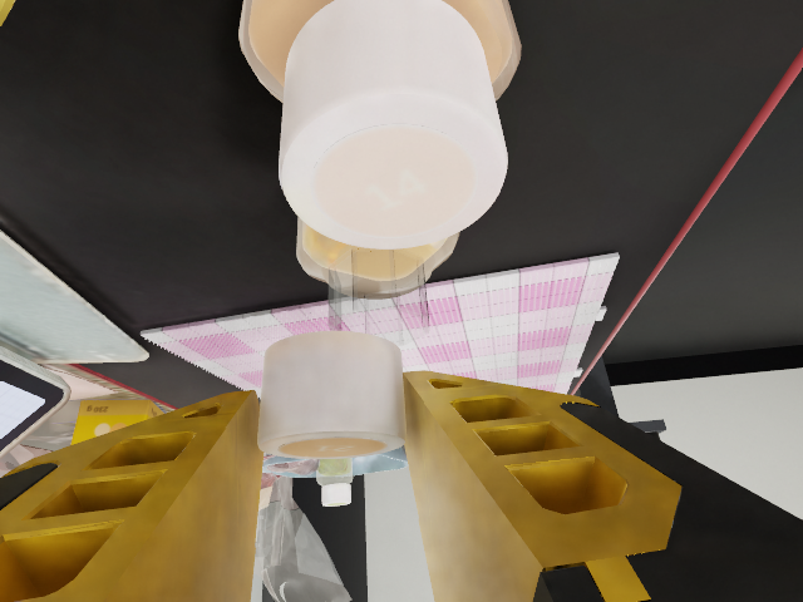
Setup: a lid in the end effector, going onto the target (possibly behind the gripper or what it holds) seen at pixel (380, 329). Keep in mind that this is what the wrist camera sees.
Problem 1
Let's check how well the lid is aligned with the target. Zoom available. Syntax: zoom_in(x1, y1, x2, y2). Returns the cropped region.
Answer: zoom_in(170, 210, 500, 540)
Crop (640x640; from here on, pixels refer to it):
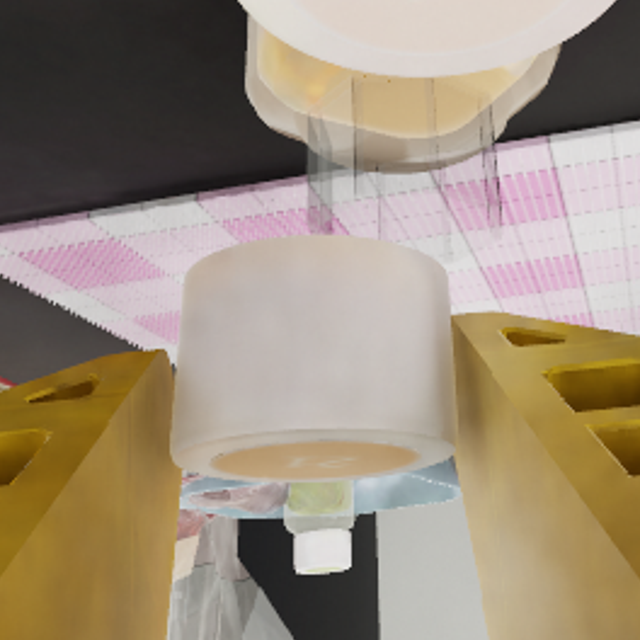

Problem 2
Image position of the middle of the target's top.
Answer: (408, 232)

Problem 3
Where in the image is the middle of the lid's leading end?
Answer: (318, 283)

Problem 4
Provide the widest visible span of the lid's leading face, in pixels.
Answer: 265 px

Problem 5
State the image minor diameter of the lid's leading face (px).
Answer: 94 px

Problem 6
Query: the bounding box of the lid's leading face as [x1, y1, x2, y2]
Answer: [183, 231, 448, 324]

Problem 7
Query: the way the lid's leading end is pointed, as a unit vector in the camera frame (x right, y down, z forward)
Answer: [-0.06, -0.89, 0.46]

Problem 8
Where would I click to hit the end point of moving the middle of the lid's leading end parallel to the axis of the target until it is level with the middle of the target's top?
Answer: (318, 231)

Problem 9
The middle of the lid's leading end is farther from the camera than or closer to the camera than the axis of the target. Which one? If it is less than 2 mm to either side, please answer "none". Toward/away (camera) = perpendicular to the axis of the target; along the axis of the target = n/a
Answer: none

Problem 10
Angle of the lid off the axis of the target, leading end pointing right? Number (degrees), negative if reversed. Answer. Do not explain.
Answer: 1

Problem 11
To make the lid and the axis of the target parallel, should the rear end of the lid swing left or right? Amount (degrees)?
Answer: right, 1 deg

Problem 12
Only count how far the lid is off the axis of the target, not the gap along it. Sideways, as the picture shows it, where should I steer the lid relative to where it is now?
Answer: Further right

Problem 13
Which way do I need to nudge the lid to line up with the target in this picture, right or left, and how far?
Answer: Right, 10.1 mm

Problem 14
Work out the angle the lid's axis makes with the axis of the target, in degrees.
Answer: 1 deg
